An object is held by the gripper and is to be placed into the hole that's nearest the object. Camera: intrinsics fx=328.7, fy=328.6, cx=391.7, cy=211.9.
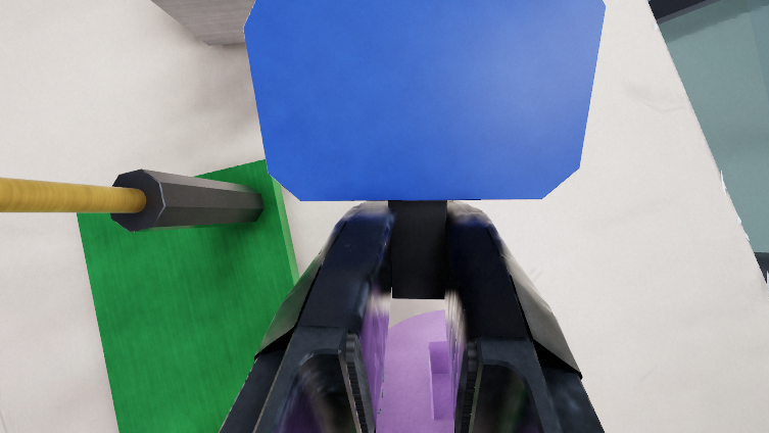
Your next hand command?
Tilt the object's rear end 5.1° to the left, pivoting on its leading end. Shift the object 7.6 mm to the right. Then push it straight in.

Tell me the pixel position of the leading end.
[418, 272]

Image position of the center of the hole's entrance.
[456, 374]

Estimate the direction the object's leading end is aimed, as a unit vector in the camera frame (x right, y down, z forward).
[0.04, 0.94, 0.35]

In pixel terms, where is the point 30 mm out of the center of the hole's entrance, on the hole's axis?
[449, 285]

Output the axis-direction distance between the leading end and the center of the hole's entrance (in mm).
33.8

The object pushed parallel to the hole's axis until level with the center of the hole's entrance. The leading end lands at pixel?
[430, 372]

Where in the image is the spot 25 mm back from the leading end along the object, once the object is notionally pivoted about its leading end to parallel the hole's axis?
[408, 179]

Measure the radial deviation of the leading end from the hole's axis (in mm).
7.7
